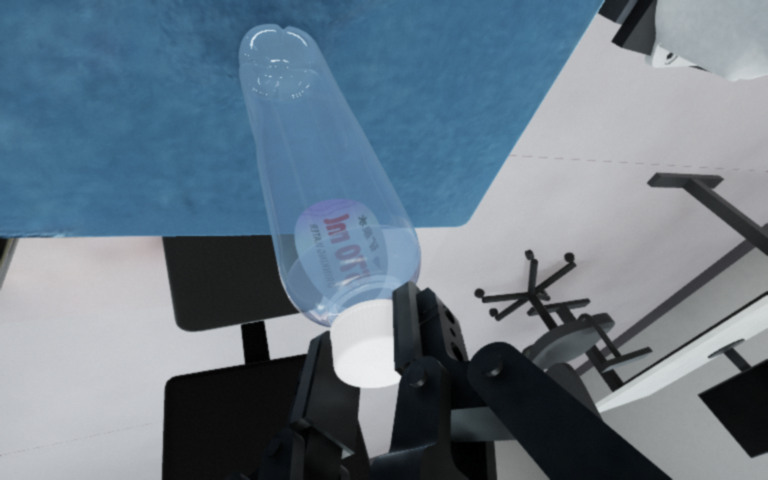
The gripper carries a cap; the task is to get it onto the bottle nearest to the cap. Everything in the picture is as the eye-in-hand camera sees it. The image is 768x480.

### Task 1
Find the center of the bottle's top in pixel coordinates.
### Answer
(369, 308)
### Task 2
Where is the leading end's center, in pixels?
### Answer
(374, 328)
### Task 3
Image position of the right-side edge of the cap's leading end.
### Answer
(417, 317)
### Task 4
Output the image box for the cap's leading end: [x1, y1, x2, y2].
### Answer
[330, 299, 417, 353]
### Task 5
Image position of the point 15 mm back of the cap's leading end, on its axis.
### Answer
(380, 365)
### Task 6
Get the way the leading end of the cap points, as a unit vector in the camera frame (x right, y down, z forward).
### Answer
[-0.16, -0.65, 0.75]
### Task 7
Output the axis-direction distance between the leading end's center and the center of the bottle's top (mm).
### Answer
9.3 mm
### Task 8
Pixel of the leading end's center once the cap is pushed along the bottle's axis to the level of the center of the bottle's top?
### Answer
(367, 307)
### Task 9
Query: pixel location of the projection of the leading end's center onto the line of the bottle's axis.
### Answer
(376, 330)
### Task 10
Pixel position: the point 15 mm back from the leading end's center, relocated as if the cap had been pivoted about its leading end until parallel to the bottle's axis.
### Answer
(388, 366)
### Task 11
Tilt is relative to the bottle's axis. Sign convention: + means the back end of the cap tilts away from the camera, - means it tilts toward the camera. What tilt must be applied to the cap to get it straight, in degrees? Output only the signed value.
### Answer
+10
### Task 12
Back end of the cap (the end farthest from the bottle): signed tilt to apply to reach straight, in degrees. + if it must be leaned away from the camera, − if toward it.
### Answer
10°
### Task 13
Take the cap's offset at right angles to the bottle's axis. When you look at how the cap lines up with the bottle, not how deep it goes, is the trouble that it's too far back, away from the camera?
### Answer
No
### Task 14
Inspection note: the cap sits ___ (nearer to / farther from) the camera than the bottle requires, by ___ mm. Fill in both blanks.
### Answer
Nearer to, 1.9 mm
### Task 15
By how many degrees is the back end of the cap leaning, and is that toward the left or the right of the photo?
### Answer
8°, toward the left.
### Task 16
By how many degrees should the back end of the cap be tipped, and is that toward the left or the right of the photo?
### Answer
8°, toward the right.
